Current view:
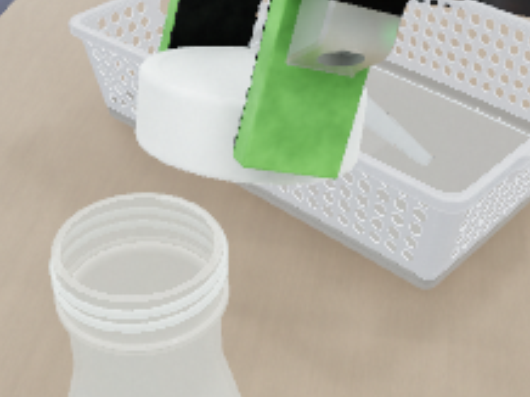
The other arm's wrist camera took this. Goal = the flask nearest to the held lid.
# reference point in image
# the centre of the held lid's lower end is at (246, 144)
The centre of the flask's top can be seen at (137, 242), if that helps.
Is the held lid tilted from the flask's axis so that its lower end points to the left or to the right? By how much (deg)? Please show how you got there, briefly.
Lower end at (246, 144)
10 mm back along its center line: (251, 105)
If it were straight, that would be at (246, 108)
The difference has a component of 5.2 px to the right
At about 4.17 px/mm, that's 5.2 / 4.17 = 1.2 mm
Its top leans asin(1.2 / 10) = 7° that way, so its lower end points to the left
Final answer: left, 7 degrees
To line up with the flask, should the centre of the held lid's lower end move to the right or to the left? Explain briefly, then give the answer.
Lower end at (246, 144), flask at (137, 242)
Gap along the axis ≈ 28.5 mm
Pushed straight on, it lands at (246, 235)
Its miss has a component of 109.6 px to the right
Scale that way ≈ 3.8 px/mm
Offset = 109.6 / 3.8 = 28.8 mm
Final answer: left
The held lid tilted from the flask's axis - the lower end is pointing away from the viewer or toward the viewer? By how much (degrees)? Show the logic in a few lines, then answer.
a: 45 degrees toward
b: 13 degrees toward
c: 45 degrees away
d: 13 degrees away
Lower end at (246, 144)
10 mm back along its center line: (251, 105)
If it were straight, that would be at (246, 108)
The difference has a component of 4.8 px away from the viewer
At about 2.12 px/mm, that's 4.8 / 2.12 = 2.3 mm
Its top leans asin(2.3 / 10) = 13° that way, so its lower end points toward the viewer
Final answer: b
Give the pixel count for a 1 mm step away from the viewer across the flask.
2.4
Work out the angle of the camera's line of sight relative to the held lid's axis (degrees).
71 degrees
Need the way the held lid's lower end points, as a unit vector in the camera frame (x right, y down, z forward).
[-0.06, 0.88, 0.47]
